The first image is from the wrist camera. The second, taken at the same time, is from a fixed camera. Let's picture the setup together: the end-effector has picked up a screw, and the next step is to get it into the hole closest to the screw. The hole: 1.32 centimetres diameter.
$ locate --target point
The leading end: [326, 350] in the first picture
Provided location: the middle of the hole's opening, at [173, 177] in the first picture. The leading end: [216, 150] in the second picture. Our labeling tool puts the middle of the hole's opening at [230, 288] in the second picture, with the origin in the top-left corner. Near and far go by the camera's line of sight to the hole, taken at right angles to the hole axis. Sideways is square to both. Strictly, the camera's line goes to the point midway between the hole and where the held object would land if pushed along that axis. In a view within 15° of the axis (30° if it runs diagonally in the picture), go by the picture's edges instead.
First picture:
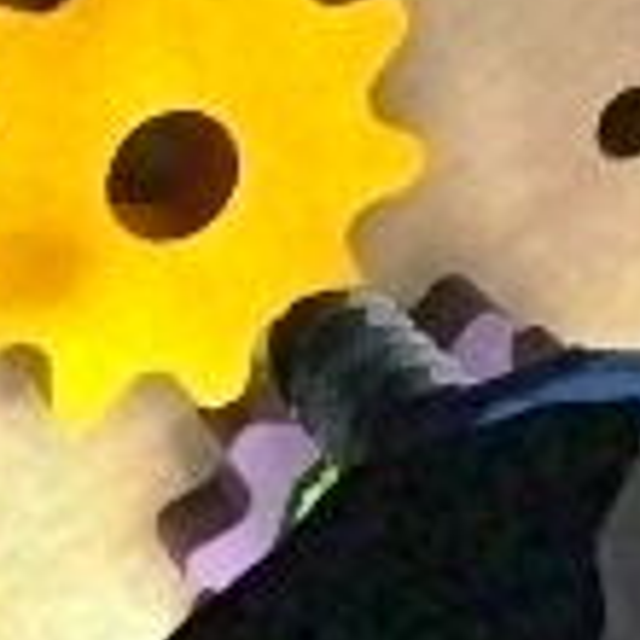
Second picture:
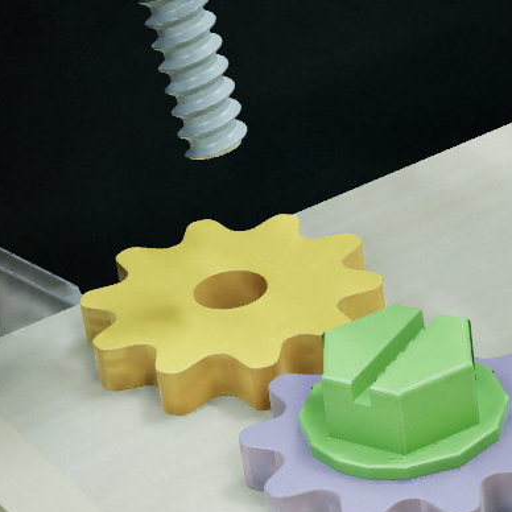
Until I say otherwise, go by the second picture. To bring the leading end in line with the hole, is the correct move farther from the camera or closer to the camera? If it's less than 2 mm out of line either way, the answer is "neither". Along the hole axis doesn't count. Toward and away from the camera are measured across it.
farther
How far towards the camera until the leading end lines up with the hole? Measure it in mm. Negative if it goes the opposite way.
-3.1
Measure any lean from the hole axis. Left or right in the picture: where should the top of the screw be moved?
Right
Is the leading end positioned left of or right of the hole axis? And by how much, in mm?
right, 1.4 mm
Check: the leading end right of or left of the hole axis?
right
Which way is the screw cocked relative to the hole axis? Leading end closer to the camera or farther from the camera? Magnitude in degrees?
closer, 9 degrees
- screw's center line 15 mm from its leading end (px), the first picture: [393, 424]
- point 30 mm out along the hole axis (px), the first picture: [314, 325]
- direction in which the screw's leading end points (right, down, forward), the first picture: [-0.25, -0.35, 0.90]
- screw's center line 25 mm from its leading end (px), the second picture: [176, 12]
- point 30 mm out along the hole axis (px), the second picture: [206, 140]
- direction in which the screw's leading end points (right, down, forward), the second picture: [0.24, 0.89, 0.38]
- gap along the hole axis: 29.3 mm
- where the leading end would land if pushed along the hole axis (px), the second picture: [239, 296]
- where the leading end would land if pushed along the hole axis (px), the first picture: [189, 203]
